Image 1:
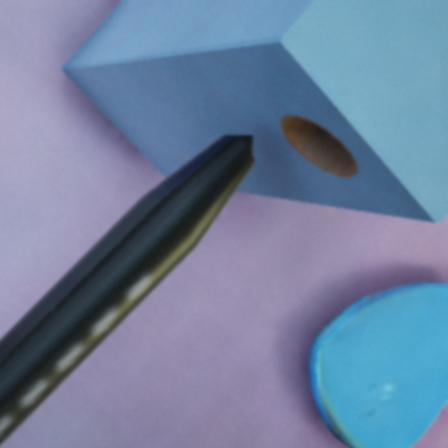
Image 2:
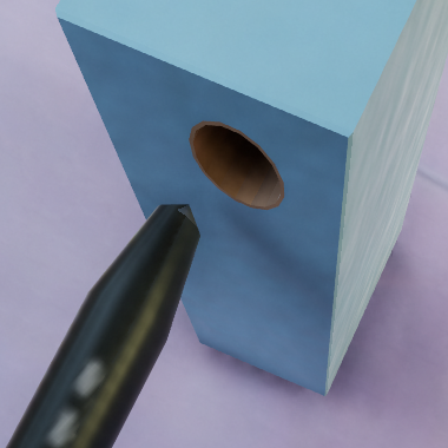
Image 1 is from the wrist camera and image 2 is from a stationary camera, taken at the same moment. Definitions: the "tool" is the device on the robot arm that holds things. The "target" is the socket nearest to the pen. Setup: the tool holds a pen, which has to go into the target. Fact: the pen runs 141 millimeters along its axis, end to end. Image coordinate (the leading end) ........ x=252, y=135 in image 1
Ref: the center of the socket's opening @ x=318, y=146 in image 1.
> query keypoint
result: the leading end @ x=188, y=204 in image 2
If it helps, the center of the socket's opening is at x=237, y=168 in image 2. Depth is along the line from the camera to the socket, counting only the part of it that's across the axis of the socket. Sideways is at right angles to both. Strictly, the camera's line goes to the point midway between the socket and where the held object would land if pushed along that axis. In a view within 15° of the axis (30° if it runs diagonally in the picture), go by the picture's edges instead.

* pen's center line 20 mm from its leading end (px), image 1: x=152, y=237
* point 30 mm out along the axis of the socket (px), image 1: x=173, y=310
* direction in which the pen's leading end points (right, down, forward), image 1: [0.70, -0.71, -0.01]
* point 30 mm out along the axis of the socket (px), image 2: x=126, y=385
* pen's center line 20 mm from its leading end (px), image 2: x=118, y=338
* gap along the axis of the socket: 3.6 mm
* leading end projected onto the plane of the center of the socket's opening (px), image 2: x=200, y=181
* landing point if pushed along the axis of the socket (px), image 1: x=269, y=115
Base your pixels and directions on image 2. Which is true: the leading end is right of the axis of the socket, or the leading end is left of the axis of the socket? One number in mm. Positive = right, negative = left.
-3.1
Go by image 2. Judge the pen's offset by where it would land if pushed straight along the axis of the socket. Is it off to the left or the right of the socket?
left
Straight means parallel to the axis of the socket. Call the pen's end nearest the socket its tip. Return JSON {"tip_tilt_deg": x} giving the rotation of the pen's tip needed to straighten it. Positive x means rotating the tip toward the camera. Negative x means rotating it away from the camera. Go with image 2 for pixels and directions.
{"tip_tilt_deg": -4}
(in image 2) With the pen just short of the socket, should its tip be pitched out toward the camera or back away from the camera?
Back away from the camera
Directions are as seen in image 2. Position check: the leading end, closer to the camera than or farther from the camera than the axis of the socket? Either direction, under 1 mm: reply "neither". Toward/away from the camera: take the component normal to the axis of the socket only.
farther
